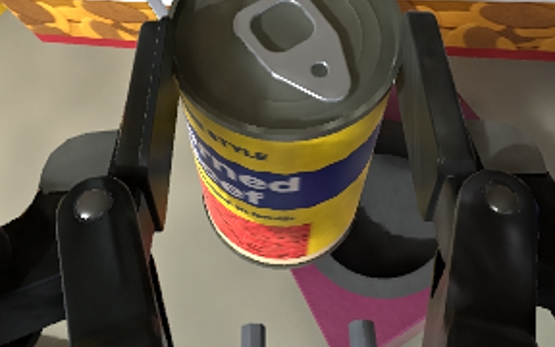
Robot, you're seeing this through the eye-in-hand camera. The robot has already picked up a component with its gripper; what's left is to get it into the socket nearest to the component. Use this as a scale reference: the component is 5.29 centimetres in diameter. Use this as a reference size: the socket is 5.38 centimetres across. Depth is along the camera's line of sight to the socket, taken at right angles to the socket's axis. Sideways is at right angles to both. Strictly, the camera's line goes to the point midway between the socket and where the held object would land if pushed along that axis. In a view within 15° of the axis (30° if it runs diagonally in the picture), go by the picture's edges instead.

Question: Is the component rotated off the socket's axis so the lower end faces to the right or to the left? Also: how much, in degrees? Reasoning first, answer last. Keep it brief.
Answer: Lower end at (281, 185)
50 mm back along its center line: (283, 115)
If it were straight, that would be at (243, 128)
The difference has a component of 41.1 px to the right
At about 3.68 px/mm, that's 41.1 / 3.68 = 11.2 mm
Its upper end leans asin(11.2 / 50) = 13° that way, so its lower end points to the left
Answer: Left, 13°
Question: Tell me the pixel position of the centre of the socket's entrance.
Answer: (379, 201)
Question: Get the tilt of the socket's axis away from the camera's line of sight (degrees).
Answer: 16°
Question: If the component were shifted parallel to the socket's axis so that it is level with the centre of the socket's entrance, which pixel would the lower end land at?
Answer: (301, 216)
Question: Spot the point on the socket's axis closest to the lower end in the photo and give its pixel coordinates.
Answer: (370, 168)
